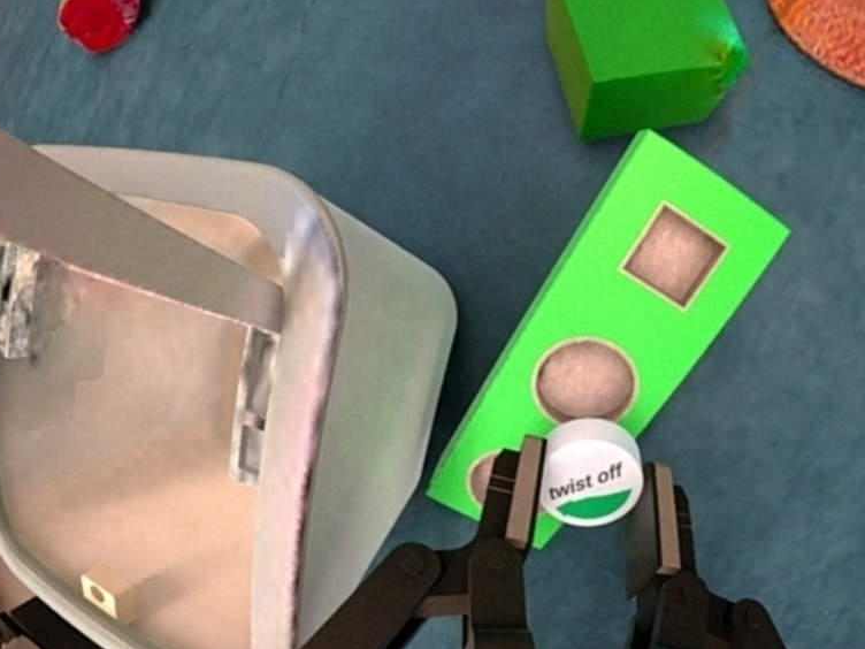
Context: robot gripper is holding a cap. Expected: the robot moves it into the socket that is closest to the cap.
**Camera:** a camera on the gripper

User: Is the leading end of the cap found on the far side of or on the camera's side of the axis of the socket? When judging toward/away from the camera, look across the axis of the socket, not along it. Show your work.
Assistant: Leading end at [587, 463], socket at [585, 386]
Gap along the axis ≈ 26.8 mm
Pushed straight in, it lands at [587, 418]
Its miss has a component of 32.1 px away from the camera
Scale that way ≈ 2.45 px/mm
Offset = 32.1 / 2.45 = 13.1 mm
Answer: Far side
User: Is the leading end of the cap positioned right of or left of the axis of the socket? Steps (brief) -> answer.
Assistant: Leading end at [587, 463], socket at [585, 386]
Gap along the axis ≈ 26.8 mm
Pushed straight in, it lands at [587, 418]
Its miss has a component of 2.4 px right
Scale that way ≈ 2.82 px/mm
Offset = 2.4 / 2.82 = 0.9 mm
Answer: Right
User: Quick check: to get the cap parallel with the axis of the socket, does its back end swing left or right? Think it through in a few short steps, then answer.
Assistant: Leading end at [587, 463]
10 mm back along its center line: [589, 482]
If it were straight, that would be at [587, 483]
The difference has a component of 1.5 px right
At about 3.36 px/mm, that's 1.5 / 3.36 = 0.4 mm
Its back end leans asin(0.4 / 10) = 2° that way, so its leading end points left
Answer: Left
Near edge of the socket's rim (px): [584, 340]
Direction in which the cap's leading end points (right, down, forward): [0.05, -0.40, 0.92]
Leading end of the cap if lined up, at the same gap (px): [585, 428]
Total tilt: 3°
